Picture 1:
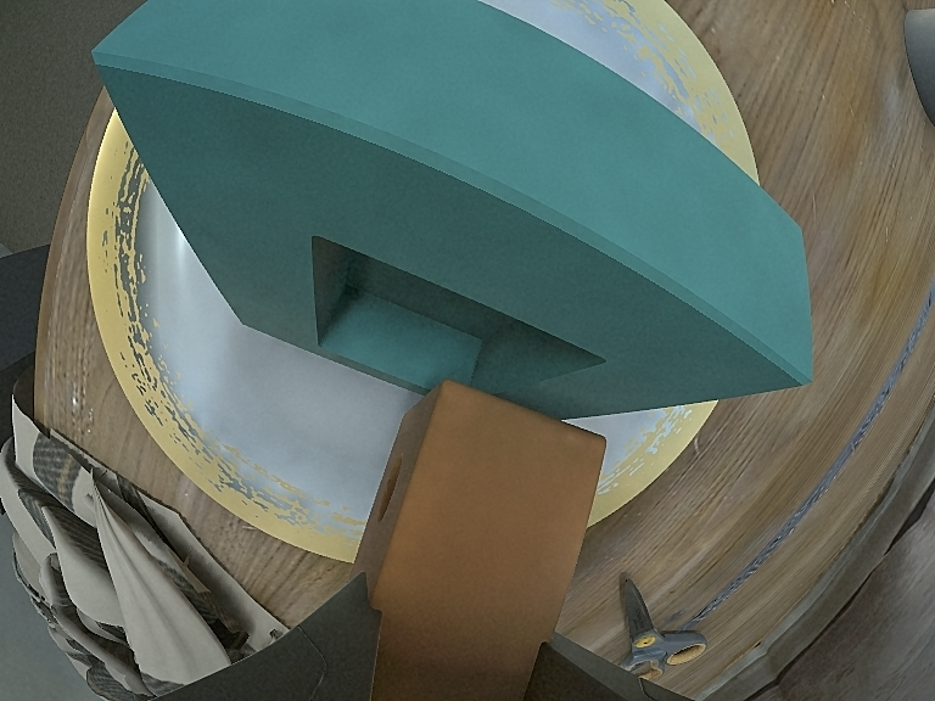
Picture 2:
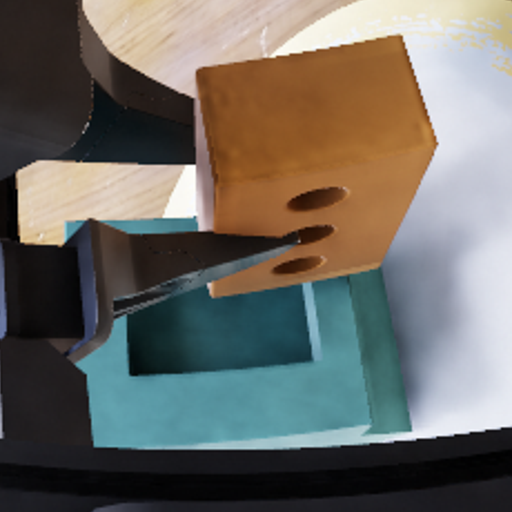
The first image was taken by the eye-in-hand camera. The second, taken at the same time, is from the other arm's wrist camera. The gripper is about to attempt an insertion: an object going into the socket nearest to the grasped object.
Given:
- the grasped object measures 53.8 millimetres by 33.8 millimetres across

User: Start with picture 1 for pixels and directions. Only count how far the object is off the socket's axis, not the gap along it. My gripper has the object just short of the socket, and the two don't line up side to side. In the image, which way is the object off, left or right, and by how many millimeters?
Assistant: Right, 18 mm

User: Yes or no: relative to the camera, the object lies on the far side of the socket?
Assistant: Yes

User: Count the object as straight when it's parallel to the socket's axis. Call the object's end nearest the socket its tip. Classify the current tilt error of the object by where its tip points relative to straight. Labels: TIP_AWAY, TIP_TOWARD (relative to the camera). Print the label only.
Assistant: TIP_AWAY
